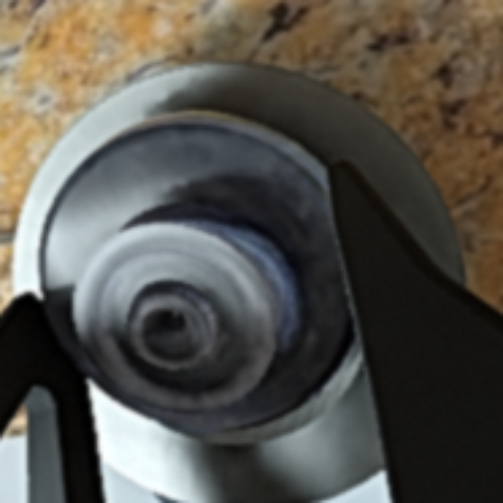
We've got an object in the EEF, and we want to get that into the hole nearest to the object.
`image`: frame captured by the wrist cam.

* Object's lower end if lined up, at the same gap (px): (202, 321)
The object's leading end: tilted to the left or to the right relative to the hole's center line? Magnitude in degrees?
Left, 4°
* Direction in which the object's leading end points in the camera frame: [0.24, -0.19, 0.95]
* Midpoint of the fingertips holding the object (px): (186, 262)
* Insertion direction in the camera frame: [0.32, -0.04, 0.95]
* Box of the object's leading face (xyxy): [50, 111, 366, 415]
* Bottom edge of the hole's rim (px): (215, 443)
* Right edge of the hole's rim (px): (371, 318)
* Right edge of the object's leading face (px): (368, 281)
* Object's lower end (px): (201, 276)
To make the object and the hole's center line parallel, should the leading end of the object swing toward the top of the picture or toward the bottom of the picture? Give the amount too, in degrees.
Down, 8°
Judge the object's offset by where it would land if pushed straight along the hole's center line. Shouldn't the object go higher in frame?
No
